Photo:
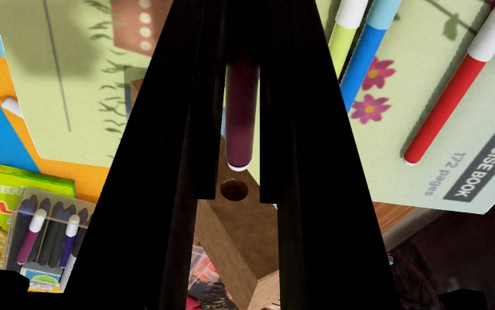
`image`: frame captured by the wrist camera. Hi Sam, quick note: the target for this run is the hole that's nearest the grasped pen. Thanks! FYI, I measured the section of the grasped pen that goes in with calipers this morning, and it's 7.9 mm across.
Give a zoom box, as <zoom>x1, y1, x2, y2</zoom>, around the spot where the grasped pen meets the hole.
<zoom>160, 90, 290, 220</zoom>
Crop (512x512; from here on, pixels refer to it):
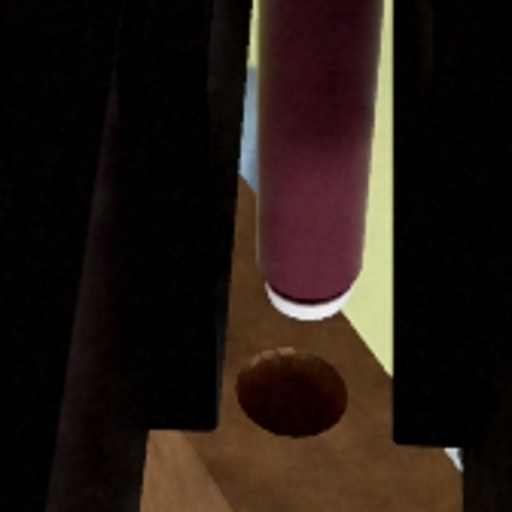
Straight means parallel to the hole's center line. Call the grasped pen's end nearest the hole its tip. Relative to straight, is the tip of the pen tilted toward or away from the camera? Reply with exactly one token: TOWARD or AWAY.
AWAY
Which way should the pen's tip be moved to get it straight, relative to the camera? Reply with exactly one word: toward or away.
toward
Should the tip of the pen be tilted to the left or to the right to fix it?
The tip should be tilted to the left.
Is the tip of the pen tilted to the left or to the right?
The tip is tilted to the right.
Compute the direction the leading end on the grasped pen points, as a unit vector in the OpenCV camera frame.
[-0.04, 0.63, 0.78]
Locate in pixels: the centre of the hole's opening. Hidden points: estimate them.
(292, 392)
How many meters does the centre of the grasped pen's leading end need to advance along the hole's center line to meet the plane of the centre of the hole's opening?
0.0118 m
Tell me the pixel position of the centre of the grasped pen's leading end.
(308, 297)
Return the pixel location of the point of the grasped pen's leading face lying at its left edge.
(267, 290)
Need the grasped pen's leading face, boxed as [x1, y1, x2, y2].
[266, 264, 350, 331]
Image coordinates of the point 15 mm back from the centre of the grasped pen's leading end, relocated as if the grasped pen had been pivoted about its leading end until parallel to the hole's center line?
(340, 155)
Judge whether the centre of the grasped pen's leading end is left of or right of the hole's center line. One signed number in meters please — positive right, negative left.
-0.0004
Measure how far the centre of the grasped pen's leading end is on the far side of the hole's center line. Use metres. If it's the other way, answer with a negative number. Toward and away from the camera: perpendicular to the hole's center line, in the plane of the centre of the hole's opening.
-0.0002
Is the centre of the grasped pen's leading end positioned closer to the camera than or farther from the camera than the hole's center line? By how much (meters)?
0.0002 m closer
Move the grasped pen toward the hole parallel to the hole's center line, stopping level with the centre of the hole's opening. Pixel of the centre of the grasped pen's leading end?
(286, 392)
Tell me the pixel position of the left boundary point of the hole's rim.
(236, 379)
